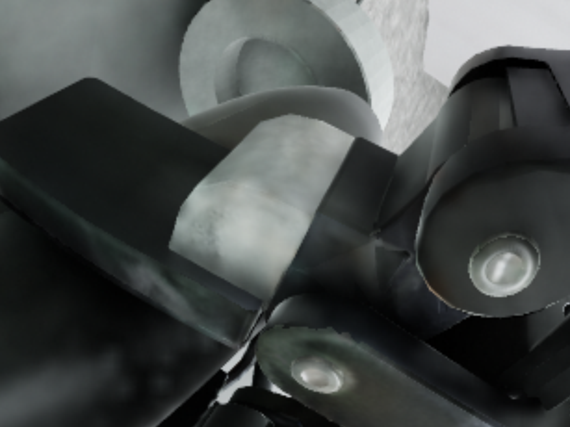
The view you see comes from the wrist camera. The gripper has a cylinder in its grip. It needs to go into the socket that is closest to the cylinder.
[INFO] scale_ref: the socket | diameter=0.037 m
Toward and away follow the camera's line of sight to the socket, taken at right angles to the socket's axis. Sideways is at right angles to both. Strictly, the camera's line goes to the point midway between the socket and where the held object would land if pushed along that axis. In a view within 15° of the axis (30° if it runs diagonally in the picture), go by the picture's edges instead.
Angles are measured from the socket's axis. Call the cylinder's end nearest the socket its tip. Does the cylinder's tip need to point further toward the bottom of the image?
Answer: No

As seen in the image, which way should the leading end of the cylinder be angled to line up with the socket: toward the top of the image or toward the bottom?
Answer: top

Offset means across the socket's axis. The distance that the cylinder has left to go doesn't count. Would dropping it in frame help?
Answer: No

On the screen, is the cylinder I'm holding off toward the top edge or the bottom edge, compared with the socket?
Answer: bottom

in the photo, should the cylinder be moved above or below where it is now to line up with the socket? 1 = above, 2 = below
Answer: 1

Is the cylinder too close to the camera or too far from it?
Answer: Too close

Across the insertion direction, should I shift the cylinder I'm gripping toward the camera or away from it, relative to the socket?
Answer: I should shift it away from the camera.

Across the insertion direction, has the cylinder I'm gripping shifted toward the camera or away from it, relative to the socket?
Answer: It has shifted toward the camera.
